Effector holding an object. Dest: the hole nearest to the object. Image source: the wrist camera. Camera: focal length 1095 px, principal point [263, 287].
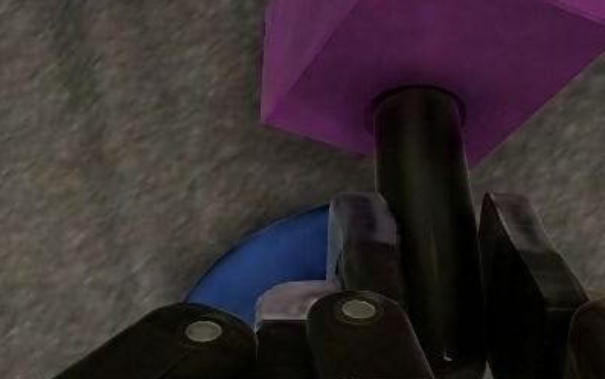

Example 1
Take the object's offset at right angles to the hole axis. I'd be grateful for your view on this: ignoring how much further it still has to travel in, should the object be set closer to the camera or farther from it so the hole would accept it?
farther
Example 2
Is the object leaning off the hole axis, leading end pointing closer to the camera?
yes
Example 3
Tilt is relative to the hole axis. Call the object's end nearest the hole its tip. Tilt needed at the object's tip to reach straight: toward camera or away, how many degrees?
Away, 2°
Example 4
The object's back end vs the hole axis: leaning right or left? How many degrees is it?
right, 3 degrees
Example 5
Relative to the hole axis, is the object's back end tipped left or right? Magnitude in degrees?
right, 3 degrees
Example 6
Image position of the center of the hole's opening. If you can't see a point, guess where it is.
[414, 117]
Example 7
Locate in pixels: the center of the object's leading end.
[415, 112]
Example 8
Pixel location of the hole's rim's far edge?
[415, 147]
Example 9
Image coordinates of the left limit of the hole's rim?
[362, 120]
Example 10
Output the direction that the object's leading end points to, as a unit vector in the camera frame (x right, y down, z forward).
[-0.02, -0.90, 0.44]
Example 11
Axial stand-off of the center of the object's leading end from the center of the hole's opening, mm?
2.3 mm
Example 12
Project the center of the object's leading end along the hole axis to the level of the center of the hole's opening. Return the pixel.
[414, 102]
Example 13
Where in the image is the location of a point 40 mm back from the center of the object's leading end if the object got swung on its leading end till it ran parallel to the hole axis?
[422, 324]
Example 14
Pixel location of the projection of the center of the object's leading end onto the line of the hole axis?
[414, 127]
